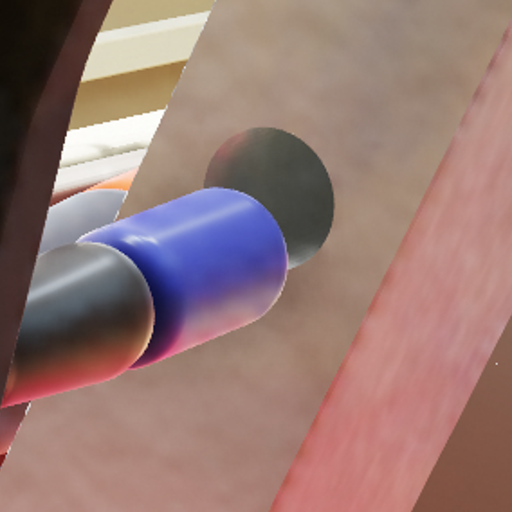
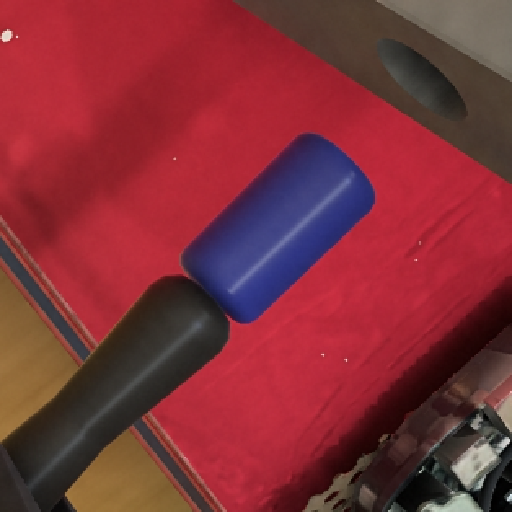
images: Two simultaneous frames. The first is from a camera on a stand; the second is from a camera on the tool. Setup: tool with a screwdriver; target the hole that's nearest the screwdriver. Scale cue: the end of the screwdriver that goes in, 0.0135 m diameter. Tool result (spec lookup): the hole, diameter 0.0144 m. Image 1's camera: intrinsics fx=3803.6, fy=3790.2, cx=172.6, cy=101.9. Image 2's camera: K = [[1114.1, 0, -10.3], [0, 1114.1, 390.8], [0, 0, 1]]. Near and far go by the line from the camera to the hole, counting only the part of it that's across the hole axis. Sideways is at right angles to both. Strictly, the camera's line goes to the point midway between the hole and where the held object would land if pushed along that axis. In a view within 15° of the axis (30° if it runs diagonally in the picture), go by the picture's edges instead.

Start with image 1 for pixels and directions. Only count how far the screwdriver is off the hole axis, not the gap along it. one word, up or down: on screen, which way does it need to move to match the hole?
up

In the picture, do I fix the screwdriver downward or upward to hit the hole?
Fix it upward in the picture.

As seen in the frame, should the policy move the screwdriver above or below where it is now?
Above

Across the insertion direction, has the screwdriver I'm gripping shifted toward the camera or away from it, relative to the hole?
It has shifted toward the camera.

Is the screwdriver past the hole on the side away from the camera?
No

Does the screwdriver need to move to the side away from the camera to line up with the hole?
Yes
